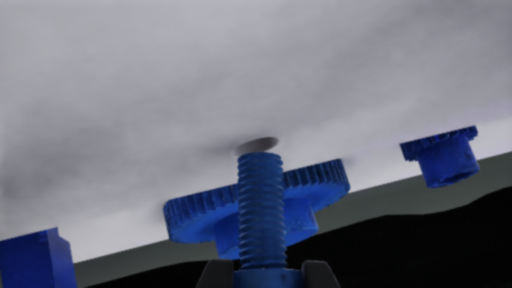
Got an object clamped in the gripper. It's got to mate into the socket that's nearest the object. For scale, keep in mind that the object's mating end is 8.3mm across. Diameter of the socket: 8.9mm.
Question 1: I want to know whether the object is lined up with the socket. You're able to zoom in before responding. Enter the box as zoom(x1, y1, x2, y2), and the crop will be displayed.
zoom(160, 38, 410, 288)
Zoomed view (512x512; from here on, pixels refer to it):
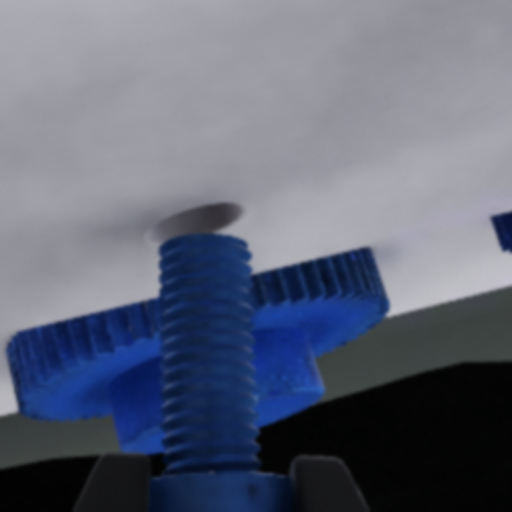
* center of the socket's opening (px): (195, 225)
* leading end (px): (204, 248)
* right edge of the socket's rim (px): (241, 212)
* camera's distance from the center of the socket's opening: 10.9 cm
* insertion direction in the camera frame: [-0.27, -0.91, 0.31]
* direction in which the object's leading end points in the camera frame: [-0.03, -0.94, 0.33]
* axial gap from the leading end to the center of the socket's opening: 0.004 m
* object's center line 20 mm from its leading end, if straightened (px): (270, 471)
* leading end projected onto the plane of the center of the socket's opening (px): (192, 203)

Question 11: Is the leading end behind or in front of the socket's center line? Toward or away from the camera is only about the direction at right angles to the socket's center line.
in front

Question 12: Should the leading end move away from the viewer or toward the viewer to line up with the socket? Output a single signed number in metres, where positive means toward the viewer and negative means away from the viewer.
-0.006

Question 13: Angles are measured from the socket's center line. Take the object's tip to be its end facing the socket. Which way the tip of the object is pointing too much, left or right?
It points too much to the right.

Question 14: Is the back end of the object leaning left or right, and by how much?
Left, 14°

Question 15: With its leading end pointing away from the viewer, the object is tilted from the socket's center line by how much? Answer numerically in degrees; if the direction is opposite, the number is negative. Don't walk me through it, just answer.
2

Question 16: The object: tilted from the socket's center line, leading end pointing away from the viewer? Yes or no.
yes
